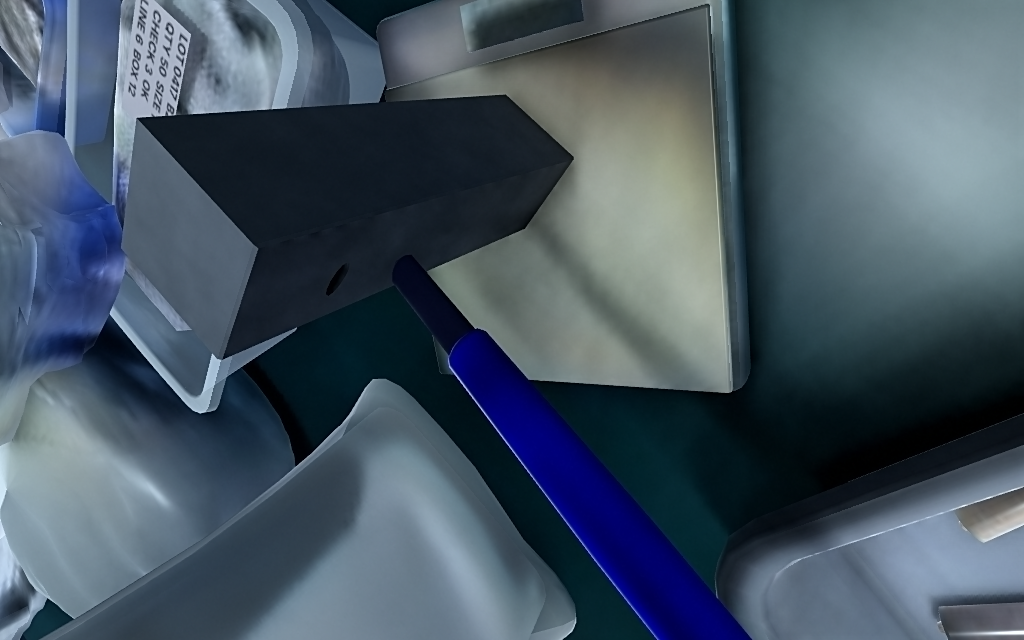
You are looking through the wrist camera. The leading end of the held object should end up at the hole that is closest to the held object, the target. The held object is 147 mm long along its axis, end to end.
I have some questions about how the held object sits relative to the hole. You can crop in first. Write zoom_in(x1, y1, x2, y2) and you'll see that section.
zoom_in(240, 150, 520, 430)
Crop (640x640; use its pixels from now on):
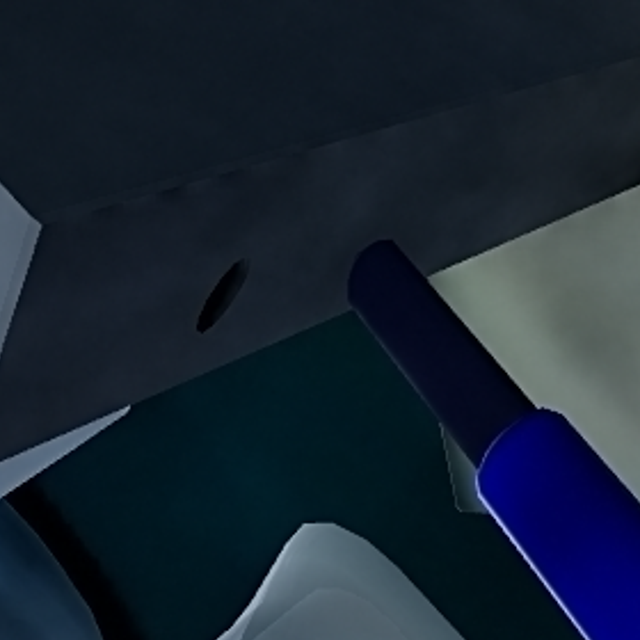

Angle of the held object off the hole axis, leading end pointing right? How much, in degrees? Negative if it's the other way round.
+4.9

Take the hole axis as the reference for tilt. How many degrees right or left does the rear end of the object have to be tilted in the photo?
4.9° right.

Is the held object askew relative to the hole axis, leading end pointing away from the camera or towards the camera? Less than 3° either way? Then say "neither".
Away

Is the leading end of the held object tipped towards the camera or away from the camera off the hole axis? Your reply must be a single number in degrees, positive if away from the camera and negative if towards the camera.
+5.8

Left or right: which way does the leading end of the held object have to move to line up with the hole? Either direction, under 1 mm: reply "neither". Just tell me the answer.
Left

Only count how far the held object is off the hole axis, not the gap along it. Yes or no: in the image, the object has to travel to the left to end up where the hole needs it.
Yes

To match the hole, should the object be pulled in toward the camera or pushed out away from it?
Pushed out

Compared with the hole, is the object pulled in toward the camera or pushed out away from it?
Pulled in
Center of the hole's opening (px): (223, 295)
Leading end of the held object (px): (355, 254)
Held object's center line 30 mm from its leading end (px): (596, 549)
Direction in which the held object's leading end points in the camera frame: [-0.63, -0.73, 0.26]

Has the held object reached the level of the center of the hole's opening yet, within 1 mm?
No
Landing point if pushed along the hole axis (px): (298, 195)
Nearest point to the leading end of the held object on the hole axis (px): (278, 353)
